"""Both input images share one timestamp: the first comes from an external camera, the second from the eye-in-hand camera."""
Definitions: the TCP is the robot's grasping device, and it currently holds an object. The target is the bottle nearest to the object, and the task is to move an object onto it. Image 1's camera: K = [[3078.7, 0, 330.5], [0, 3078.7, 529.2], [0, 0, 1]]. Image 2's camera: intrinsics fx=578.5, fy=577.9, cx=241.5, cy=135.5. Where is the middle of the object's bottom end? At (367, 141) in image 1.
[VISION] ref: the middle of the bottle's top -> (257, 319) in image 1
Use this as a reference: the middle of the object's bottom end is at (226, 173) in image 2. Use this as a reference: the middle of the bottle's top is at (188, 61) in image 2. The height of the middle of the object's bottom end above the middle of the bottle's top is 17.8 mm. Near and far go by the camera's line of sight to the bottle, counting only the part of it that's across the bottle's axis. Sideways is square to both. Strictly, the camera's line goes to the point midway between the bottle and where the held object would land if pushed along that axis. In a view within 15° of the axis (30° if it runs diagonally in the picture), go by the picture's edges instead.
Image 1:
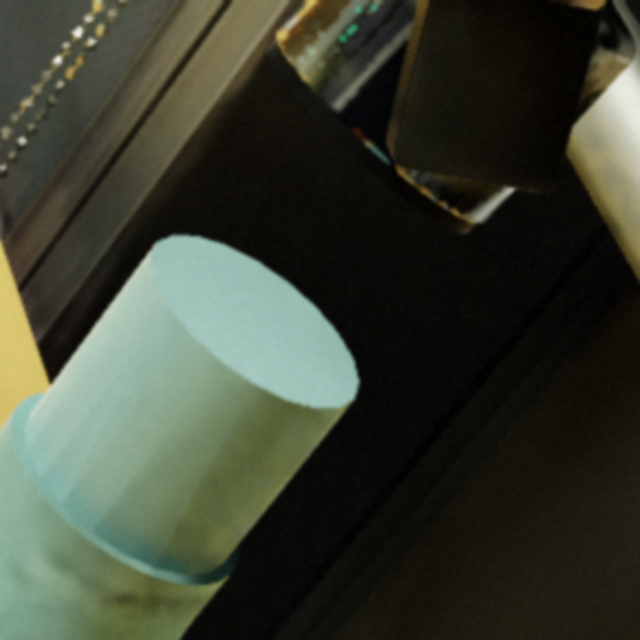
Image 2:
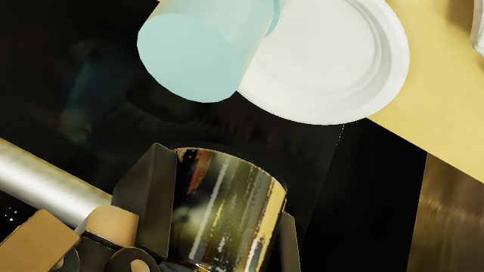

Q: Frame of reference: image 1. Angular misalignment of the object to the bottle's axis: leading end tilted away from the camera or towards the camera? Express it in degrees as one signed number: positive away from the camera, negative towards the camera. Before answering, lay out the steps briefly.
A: Leading end at (367, 141)
10 mm back along its center line: (417, 86)
If it were straight, that would be at (411, 84)
The difference has a component of 4.1 px away from the camera
At about 2.39 px/mm, that's 4.1 / 2.39 = 1.7 mm
Its back end leans asin(1.7 / 10) = 10° that way, so its leading end points towards the camera
So: -10
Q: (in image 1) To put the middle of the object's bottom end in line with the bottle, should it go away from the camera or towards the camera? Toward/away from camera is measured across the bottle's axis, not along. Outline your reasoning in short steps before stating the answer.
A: Image 1: leading end at (367, 141), bottle at (257, 319)
Image 2: leading end at (226, 173), bottle at (188, 61)
Let g be the gap along the axis, d the offset away from image 1's camera, and s the offset to the right in image 1
s ≈ -2.8 mm
In image 1 it looks 27.7 mm out along the axis: 0.92 g + 0.4 d = 27.7
In image 2 it looks 25.9 mm across the axis (right is positive): 0.85 d - 0.52 s = 25.9
Solving: g = 17.6 mm, d = 28.8 mm
So: towards
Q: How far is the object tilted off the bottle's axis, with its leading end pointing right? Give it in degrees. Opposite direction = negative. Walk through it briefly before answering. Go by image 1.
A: Leading end at (367, 141)
10 mm back along its center line: (417, 86)
If it were straight, that would be at (411, 84)
The difference has a component of 5.6 px right
At about 7.57 px/mm, that's 5.6 / 7.57 = 0.7 mm
Its back end leans asin(0.7 / 10) = 4° that way, so its leading end points left
So: -4
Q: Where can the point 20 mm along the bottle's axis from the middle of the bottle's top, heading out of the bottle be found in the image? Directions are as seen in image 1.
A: (347, 203)
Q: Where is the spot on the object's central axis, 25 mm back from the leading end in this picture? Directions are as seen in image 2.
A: (197, 253)
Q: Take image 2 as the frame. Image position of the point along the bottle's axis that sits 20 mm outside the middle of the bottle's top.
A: (158, 110)
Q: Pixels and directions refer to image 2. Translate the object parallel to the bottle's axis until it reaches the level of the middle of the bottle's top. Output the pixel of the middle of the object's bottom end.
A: (246, 129)
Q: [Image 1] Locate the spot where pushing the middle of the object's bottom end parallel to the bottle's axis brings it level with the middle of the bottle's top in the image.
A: (291, 239)
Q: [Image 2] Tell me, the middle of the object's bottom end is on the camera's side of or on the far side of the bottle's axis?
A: far side
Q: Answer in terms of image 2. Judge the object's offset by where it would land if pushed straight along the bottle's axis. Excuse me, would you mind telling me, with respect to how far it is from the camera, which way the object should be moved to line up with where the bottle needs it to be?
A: Nearer the camera
